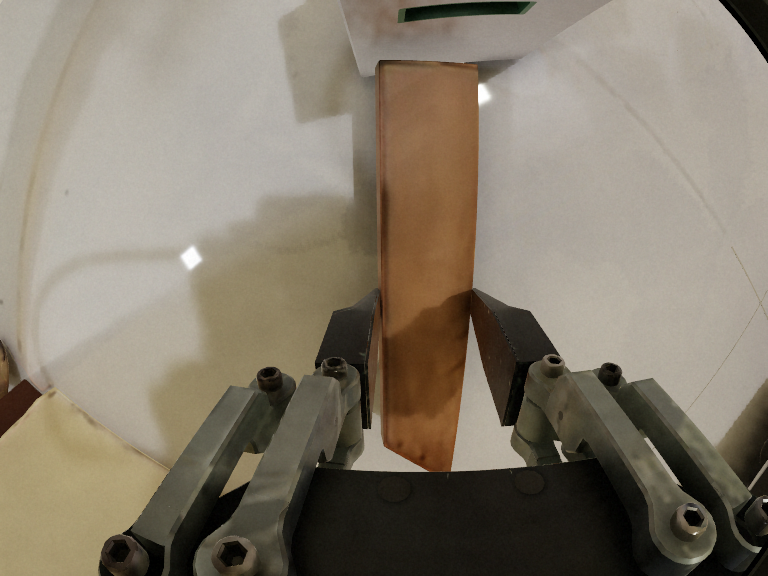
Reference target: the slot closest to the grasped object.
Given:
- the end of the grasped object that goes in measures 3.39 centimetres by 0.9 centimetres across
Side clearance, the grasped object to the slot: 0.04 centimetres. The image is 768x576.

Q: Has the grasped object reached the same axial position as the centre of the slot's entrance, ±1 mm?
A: no
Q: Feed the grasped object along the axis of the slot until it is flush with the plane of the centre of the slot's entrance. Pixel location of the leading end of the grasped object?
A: (422, 41)
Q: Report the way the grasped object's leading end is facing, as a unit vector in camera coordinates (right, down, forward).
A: [-0.01, -0.94, -0.34]
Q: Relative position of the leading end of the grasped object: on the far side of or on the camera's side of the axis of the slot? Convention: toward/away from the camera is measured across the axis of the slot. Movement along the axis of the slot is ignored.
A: far side
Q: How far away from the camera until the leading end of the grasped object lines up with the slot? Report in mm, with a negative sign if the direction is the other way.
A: -23.6
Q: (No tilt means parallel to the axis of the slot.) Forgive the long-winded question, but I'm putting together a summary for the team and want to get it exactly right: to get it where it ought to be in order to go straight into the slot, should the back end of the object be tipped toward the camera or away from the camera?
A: Away
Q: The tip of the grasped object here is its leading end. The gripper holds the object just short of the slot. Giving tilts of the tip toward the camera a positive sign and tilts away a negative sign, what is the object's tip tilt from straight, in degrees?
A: -2°
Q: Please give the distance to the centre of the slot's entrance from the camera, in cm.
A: 11.0 cm
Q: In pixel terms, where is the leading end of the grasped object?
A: (426, 62)
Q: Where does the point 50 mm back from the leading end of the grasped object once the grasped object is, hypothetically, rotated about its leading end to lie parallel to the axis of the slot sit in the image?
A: (453, 203)
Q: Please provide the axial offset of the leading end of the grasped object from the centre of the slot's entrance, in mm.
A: 7.9 mm
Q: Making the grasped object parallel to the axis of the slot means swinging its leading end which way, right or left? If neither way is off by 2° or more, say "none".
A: left
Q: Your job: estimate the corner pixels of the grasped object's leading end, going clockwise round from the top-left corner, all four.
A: (379, 56), (478, 64), (468, 69), (375, 63)
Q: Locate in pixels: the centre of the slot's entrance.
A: (467, 9)
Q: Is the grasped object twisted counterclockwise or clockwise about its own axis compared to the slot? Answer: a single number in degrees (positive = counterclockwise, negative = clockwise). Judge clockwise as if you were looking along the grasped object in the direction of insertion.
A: -9
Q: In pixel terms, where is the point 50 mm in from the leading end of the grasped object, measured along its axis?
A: (427, 205)
